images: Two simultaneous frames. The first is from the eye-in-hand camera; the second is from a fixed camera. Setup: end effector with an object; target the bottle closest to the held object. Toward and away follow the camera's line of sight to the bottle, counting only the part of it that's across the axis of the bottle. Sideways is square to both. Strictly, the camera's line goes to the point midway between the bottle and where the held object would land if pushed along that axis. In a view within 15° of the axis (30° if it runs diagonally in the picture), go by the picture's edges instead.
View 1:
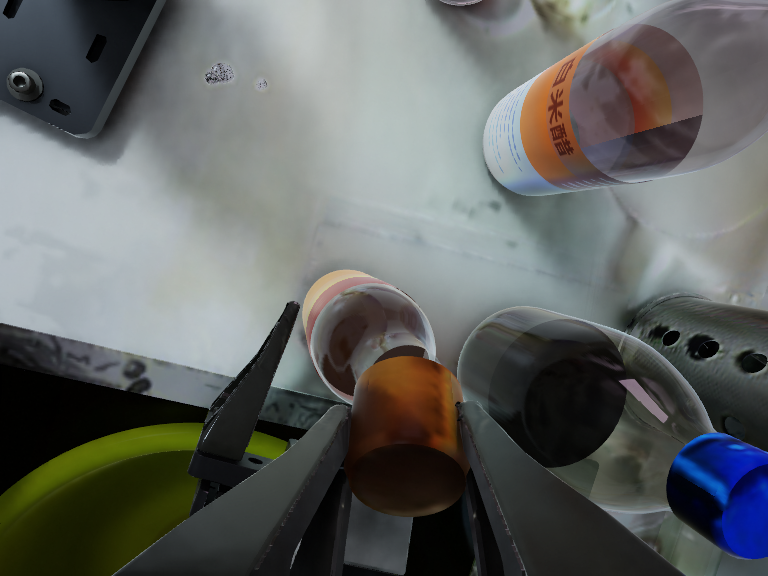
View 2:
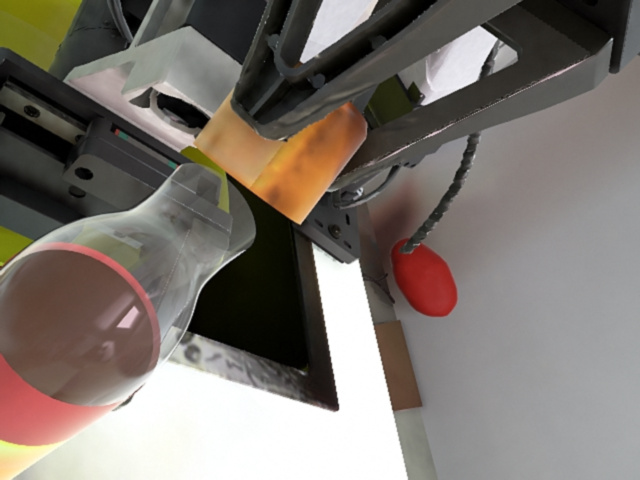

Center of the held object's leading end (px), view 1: [407, 397]
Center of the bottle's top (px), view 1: [406, 385]
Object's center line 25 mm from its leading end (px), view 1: [407, 470]
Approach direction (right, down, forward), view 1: [-0.20, -0.11, 0.97]
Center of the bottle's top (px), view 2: [215, 206]
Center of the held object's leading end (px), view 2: [247, 184]
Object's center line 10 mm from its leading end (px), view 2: [272, 150]
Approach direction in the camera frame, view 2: [-0.71, 0.52, 0.47]
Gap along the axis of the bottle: 9.9 mm
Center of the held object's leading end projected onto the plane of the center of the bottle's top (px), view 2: [221, 206]
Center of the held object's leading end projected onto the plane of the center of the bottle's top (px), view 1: [399, 387]

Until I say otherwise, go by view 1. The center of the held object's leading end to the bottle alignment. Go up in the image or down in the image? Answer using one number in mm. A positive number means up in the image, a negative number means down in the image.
0.5

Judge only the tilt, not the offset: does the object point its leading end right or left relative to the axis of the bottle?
Right

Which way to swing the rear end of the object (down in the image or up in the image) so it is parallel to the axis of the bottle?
Up

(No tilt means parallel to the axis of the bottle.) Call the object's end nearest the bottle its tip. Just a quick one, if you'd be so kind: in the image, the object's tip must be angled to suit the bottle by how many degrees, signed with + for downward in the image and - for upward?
+27°

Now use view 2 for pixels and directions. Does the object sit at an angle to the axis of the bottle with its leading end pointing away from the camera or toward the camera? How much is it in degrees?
Toward, 28°

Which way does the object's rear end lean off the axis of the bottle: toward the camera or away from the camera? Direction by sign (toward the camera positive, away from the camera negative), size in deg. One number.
-28
